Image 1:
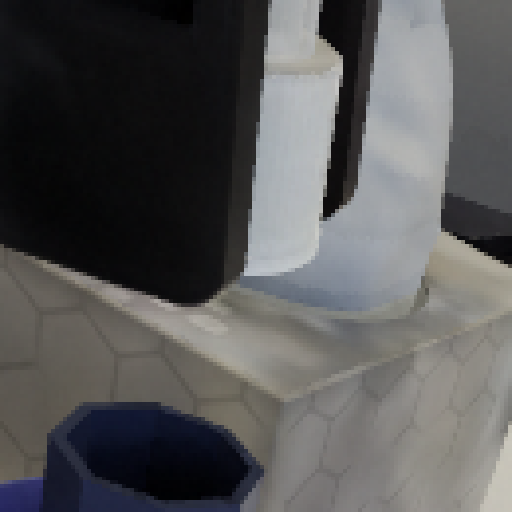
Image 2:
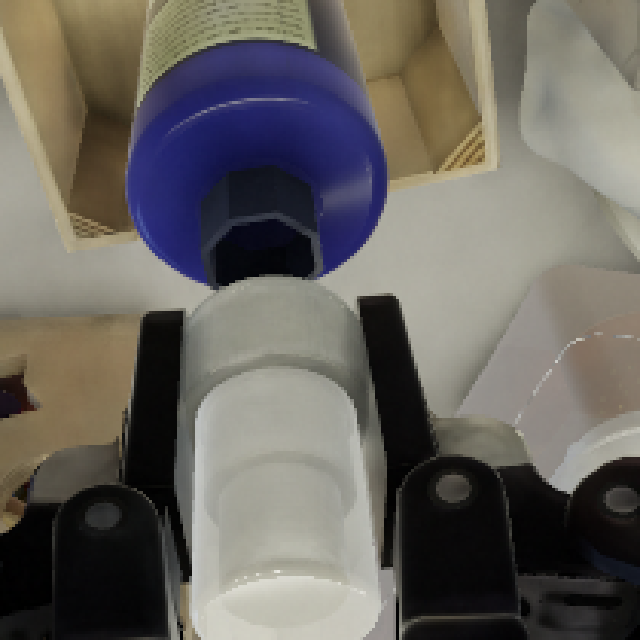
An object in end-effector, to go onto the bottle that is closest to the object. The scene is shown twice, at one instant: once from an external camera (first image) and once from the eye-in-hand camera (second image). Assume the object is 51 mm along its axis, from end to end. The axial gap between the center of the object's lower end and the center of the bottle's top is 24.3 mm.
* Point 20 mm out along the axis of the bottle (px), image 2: (268, 340)
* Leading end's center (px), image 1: (171, 215)
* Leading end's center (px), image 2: (271, 346)

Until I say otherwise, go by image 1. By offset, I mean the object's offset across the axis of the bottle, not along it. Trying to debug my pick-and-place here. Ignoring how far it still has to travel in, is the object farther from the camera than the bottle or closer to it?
Farther

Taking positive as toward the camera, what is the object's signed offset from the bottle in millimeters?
-1.5 mm
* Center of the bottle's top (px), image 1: (160, 452)
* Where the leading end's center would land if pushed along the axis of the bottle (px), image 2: (264, 247)
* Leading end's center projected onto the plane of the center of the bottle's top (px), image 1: (136, 439)
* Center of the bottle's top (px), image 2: (262, 261)
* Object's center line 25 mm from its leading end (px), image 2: (278, 464)

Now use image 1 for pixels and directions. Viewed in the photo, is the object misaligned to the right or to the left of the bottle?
Left
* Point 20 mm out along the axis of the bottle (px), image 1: (191, 272)

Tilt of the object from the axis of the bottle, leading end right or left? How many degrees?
Right, 4°

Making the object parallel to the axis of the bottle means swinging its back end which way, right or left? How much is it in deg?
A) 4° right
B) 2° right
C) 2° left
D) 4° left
A
